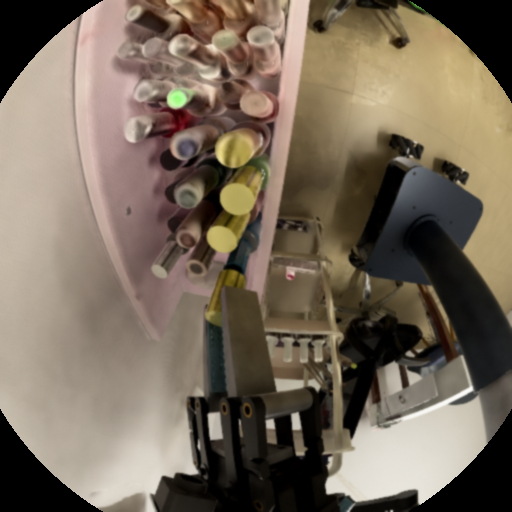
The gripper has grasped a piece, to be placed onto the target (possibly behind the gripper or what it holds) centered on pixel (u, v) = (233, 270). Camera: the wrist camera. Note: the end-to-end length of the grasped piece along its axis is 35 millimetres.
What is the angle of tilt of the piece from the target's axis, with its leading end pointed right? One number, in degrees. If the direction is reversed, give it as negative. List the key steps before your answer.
Leading end at (231, 279)
30 mm back along its center line: (222, 313)
If it were straight, that would be at (221, 311)
The difference has a component of 0.7 px right
At about 1.56 px/mm, that's 0.7 / 1.56 = 0.4 mm
Its tail end leans asin(0.4 / 30) = 1° that way, so its leading end points left
So: -1
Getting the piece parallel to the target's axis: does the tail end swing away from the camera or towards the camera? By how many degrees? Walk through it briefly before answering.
If it were straight, the piece would be seen about 47° from end-on
It's seen about 51° from end-on
Its tail end leans 51 - 47 = 4° away from the camera, so its leading end points towards the camera
So: 4° towards
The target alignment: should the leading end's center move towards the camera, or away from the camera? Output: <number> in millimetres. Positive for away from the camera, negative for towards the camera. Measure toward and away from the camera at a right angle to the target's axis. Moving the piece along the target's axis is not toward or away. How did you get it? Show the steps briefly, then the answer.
Leading end at (231, 279), target at (233, 270)
Gap along the axis ≈ 3.7 mm
Pushed straight on, it lands at (232, 275)
Its miss has a component of 5.0 px away from the camera
Scale that way ≈ 0.94 px/mm
Offset = 5.0 / 0.94 = 5.3 mm
So: -5.3
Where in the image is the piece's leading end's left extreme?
(218, 274)
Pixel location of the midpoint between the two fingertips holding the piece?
(229, 304)
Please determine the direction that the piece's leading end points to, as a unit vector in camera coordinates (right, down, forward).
[0.13, -0.66, 0.73]
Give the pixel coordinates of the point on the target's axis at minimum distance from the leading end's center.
(232, 274)
